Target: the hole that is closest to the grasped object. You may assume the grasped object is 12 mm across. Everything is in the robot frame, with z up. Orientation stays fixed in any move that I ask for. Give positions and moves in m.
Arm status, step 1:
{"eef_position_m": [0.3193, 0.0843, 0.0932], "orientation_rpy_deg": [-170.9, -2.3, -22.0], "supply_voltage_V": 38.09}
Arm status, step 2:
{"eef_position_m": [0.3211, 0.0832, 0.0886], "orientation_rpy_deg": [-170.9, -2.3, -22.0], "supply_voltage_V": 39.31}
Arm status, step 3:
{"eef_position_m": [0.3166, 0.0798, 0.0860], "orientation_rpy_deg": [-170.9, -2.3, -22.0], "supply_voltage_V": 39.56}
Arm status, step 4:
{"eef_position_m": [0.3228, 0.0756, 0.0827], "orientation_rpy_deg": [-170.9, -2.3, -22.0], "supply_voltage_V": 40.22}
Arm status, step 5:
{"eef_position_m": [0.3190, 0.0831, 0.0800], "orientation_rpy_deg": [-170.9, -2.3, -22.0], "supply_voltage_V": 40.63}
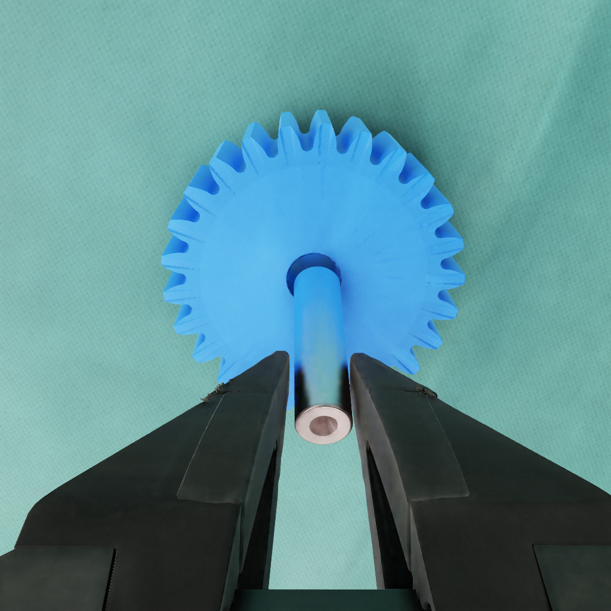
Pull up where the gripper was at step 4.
[0.3228, 0.0756, 0.0827]
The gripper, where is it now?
[0.3190, 0.0831, 0.0800]
